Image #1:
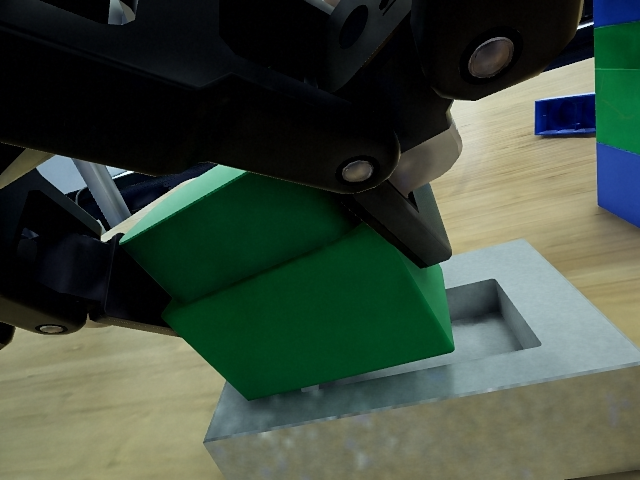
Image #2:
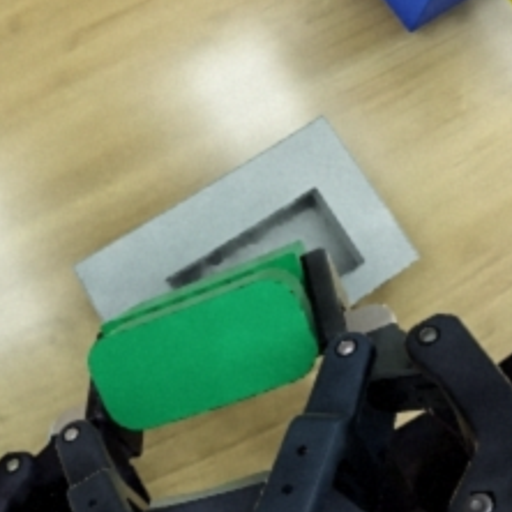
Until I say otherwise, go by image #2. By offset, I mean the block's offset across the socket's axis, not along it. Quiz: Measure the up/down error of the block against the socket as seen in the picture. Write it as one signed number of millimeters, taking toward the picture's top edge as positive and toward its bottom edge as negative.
-15.0 mm
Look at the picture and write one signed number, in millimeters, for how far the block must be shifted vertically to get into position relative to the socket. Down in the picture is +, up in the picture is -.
-15.0 mm
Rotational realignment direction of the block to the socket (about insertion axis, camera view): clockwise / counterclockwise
counterclockwise
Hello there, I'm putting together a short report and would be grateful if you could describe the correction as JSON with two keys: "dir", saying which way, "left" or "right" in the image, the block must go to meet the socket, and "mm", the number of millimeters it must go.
{"dir": "right", "mm": 11.4}
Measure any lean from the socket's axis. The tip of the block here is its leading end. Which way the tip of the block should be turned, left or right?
It should be turned to the left.
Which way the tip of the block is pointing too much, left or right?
It points too much to the right.
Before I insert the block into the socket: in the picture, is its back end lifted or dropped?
Dropped
